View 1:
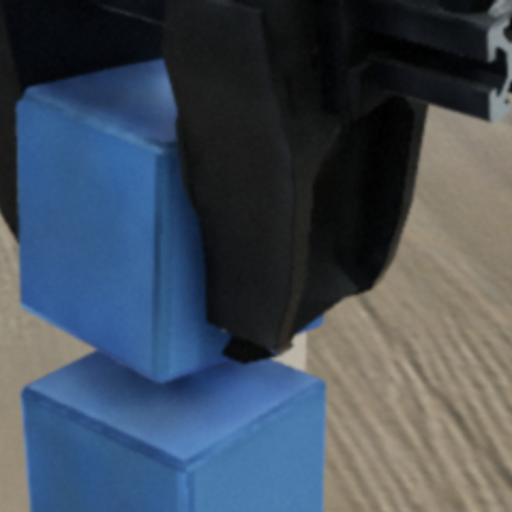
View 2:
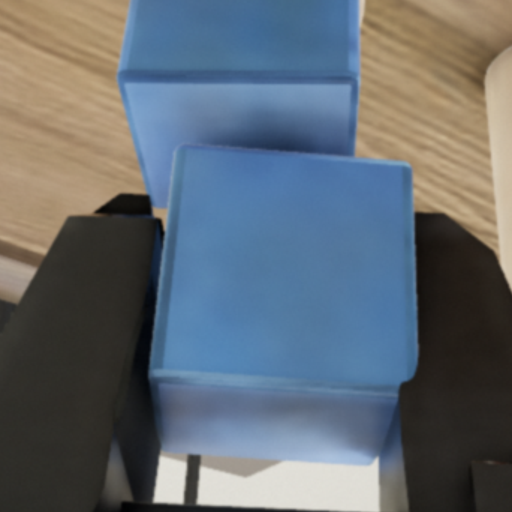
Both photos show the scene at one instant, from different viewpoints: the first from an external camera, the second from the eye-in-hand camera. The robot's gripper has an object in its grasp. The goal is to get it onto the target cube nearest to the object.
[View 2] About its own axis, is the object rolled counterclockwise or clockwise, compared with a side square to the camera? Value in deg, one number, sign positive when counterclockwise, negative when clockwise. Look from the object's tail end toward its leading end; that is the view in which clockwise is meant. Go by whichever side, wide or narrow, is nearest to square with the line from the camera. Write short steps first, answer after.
Across its leading end, its midline runs from [176, 202] to [391, 219]
Square to the camera, that would run from [177, 206] to [392, 215]
So it's rolled about 4° clockwise
So: -4
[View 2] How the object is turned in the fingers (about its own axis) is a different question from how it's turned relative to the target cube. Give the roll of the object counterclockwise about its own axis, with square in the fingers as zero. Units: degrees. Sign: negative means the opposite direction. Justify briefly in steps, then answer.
Across its leading end, its midline runs from [176, 202] to [391, 219]
Square in the fingers, that would run from [177, 207] to [392, 214]
So it's rolled about 5° clockwise
So: -5
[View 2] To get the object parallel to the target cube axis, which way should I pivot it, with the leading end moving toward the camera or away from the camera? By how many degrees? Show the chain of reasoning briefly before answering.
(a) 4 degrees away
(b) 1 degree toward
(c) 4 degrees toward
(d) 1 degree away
If it were straight, the object would be seen about 55° from end-on
It's seen about 59° from end-on
Its tail end leans 59 - 55 = 4° away from the camera, so its leading end points toward the camera
So: a
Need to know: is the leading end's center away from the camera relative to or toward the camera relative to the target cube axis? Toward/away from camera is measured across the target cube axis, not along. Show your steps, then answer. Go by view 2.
View 2: leading end at [284, 210], target cube at [243, 151]
View 1: leading end at [172, 318], target cube at [174, 383]
Let g be the gap along the axis, d the offset away from view 2's camera, and s the offset to the right in view 2
s ≈ 5.9 mm
In view 2 it looks 7.4 mm out along the axis: 0.78 g + 0.62 d - 0.02 s = 7.4
In view 1 it looks 0.0 mm across the axis (right is positive): 0.75 d - 0.67 s = 0.0
Solving: g = 5.4 mm, d = 5.3 mm
So: away
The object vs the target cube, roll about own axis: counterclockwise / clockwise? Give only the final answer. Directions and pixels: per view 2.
clockwise
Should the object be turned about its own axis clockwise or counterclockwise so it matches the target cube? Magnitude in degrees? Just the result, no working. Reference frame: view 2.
counterclockwise, 6 degrees
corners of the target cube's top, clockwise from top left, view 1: [13, 387], [165, 312], [331, 379], [185, 467]
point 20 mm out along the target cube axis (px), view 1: [170, 241]
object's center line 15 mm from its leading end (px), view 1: [175, 211]
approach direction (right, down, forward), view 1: [-0.04, 0.87, 0.49]
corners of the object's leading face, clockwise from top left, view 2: [173, 138], [414, 157], [372, 268], [178, 253]
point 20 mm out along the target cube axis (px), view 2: [233, 282]
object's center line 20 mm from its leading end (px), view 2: [278, 349]
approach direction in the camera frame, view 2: [0.05, -0.86, 0.51]
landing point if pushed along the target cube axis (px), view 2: [285, 178]
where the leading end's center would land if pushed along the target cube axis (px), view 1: [173, 354]
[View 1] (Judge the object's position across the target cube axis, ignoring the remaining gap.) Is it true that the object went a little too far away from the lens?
Yes
